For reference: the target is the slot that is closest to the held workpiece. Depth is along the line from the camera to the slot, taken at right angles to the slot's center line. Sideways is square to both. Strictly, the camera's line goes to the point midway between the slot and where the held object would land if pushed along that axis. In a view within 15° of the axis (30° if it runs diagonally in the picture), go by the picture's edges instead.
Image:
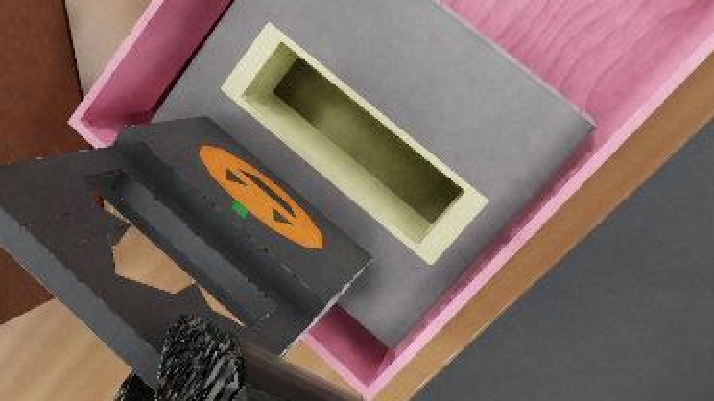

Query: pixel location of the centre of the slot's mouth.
[348, 142]

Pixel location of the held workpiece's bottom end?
[270, 207]

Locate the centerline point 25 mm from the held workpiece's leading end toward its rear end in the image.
[240, 221]

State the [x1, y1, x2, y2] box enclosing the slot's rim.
[239, 40, 466, 246]

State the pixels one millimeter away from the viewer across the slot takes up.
3.5

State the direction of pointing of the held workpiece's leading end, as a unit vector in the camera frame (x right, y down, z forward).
[0.34, -0.12, 0.93]

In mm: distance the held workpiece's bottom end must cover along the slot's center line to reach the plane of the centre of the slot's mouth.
Hard to tell from nearly end-on: probably 0 to 19 mm. A side view would help.

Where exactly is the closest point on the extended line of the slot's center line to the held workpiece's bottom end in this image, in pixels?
[347, 143]

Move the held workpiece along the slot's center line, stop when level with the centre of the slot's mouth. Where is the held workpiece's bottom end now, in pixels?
[271, 206]

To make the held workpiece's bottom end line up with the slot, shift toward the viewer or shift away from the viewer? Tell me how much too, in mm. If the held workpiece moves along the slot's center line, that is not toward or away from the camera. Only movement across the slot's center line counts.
29.5 mm toward

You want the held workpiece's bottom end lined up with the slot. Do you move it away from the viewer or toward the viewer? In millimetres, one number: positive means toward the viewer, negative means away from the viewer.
29.5

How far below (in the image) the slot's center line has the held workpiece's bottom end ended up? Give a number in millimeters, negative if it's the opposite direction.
6.0

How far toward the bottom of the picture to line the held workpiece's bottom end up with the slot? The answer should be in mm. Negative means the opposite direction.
-6.0

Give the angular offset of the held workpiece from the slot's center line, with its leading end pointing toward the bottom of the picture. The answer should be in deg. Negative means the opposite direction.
1
